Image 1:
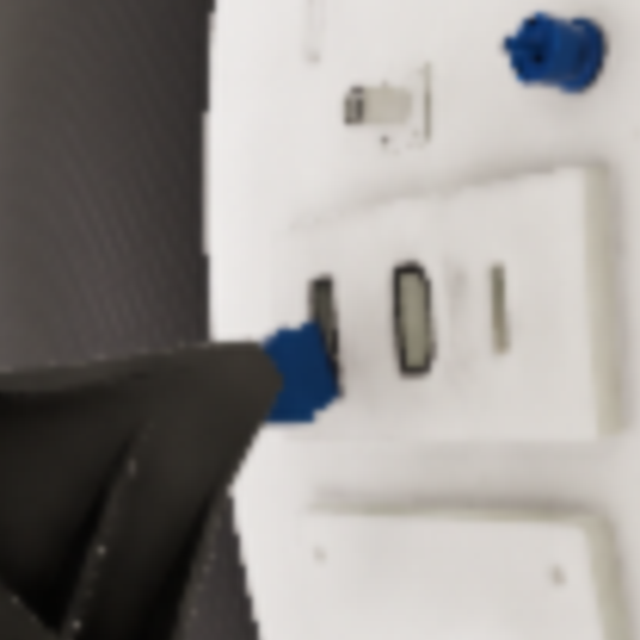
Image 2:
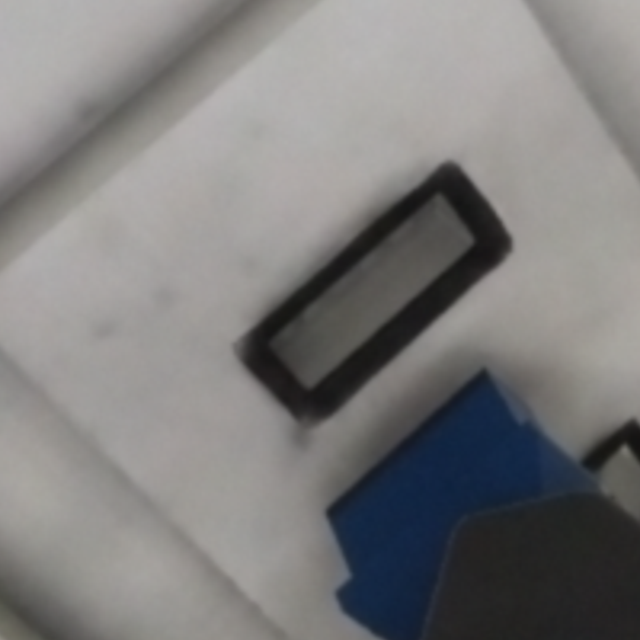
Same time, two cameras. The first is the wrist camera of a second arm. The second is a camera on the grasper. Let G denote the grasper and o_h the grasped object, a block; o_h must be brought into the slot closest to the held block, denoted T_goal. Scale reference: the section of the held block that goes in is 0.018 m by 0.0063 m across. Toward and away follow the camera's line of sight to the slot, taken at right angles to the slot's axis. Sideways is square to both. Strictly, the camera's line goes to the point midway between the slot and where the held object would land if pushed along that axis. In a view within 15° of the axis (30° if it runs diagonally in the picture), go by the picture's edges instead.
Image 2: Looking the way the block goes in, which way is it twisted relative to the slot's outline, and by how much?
Counterclockwise, 9°

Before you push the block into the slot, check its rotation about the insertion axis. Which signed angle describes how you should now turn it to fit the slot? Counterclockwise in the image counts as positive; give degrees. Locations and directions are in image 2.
-9°

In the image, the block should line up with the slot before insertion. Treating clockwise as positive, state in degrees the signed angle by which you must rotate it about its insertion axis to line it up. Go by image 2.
+9°

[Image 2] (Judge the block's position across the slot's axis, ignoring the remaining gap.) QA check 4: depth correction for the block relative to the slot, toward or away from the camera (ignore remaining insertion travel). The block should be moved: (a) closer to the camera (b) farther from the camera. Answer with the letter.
a

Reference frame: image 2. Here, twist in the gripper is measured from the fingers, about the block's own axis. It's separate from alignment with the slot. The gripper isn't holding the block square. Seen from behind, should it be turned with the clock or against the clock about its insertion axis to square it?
It should be turned with the clock.

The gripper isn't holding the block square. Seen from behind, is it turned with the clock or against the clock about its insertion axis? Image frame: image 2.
It's turned against the clock.

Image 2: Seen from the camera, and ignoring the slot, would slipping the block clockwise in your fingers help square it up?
Yes

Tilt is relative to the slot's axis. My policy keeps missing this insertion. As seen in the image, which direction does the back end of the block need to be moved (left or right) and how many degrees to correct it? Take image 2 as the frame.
Right, 10 degrees

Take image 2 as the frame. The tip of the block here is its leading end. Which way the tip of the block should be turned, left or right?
It should be turned to the left.
